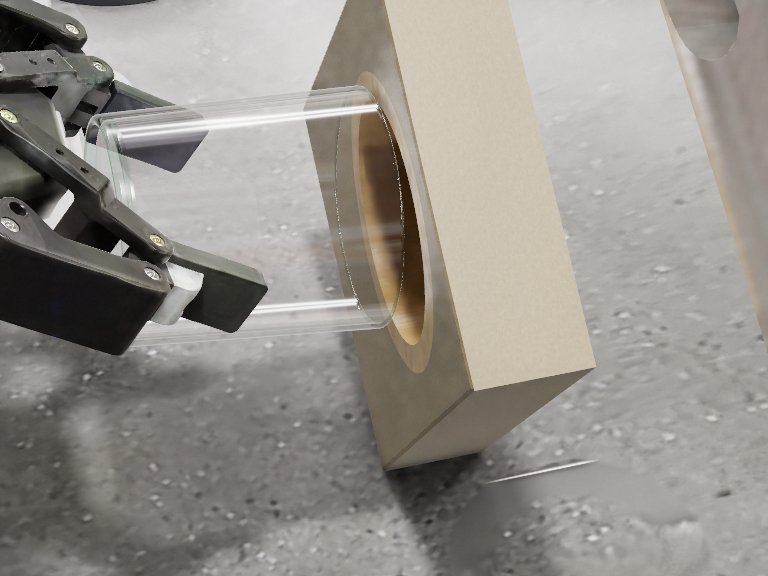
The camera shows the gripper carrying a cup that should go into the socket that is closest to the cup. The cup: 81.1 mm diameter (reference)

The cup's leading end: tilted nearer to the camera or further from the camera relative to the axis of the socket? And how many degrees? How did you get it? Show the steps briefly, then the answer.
If it were straight, the cup would be seen about 79° from end-on
It's seen about 74° from end-on
Its tail end leans 79 - 74 = 5° nearer to the camera, so its leading end points further from the camera
Answer: Further, 5°
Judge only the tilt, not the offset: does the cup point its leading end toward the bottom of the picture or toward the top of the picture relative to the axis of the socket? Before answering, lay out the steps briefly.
Leading end at (370, 207)
50 mm back along its center line: (224, 220)
If it were straight, that would be at (224, 233)
The difference has a component of 11.9 px toward the top of the picture
At about 3.05 px/mm, that's 11.9 / 3.05 = 3.9 mm
Its tail end leans asin(3.9 / 50) = 4° that way, so its leading end points toward the bottom of the picture
Answer: Down
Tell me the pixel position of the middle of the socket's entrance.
(390, 223)
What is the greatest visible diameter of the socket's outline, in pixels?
248 px
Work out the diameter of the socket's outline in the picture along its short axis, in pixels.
51 px
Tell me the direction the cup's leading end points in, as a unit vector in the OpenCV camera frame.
[0.96, -0.10, 0.27]
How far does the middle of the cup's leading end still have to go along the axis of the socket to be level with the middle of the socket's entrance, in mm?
5.5 mm
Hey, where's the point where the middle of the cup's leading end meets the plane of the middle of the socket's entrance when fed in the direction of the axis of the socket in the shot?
(386, 204)
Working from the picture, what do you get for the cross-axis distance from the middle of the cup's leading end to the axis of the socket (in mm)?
6.5 mm
